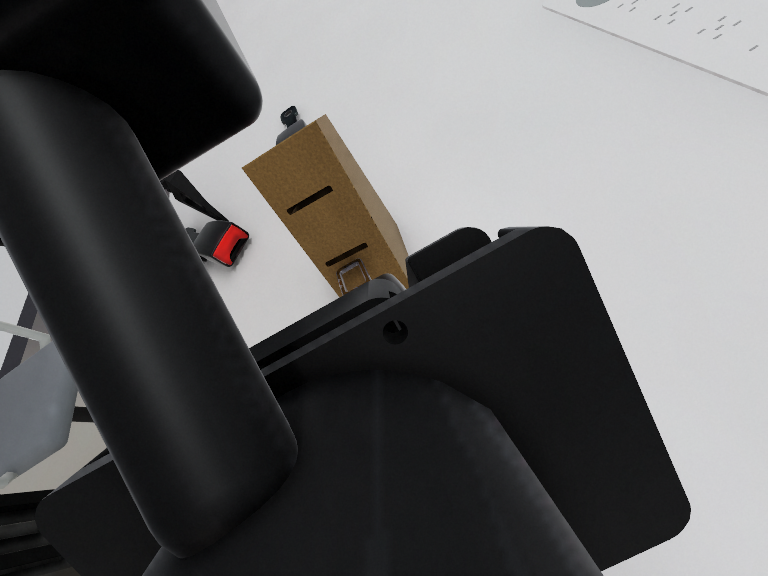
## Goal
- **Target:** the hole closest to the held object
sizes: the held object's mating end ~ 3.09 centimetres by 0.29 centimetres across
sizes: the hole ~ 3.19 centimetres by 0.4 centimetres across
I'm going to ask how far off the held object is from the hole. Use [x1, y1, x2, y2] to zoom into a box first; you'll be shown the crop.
[290, 210, 390, 310]
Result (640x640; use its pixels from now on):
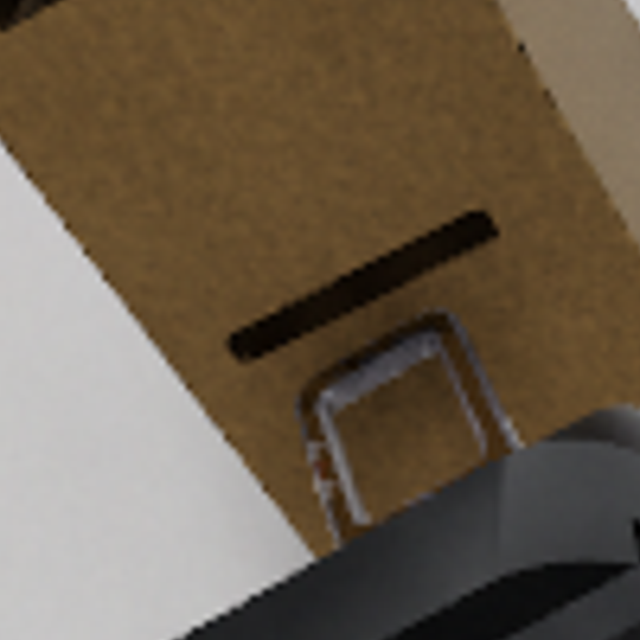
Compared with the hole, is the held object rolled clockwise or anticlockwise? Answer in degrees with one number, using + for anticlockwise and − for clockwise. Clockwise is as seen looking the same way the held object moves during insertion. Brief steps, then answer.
Across its leading end, its midline runs from [300, 393] to [444, 308]
Matched to the hole, that would run from [301, 395] to [443, 306]
So it's rolled about 2° clockwise
Final answer: -2
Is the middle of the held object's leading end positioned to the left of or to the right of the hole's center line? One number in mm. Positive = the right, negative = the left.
+2.3
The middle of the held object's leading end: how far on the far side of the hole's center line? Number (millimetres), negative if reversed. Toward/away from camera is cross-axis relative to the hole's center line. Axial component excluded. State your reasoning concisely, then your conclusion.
Leading end at [372, 351], hole at [359, 287]
Gap along the axis ≈ 1.5 mm
Pushed straight in, it lands at [373, 344]
Its miss has a component of 53.8 px further from the camera
Scale that way ≈ 8.37 px/mm
Offset = 53.8 / 8.37 = 6.4 mm
Final answer: +6.4
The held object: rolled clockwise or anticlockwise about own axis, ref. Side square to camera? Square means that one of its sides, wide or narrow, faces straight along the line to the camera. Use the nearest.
Anticlockwise
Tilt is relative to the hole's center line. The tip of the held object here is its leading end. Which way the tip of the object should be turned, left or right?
It should be turned to the right.
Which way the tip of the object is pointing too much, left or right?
It points too much to the left.
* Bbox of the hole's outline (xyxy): [226, 209, 497, 365]
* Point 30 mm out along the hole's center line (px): [336, 436]
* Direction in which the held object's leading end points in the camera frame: [-0.29, -0.56, 0.78]
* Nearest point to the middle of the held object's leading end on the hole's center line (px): [358, 294]
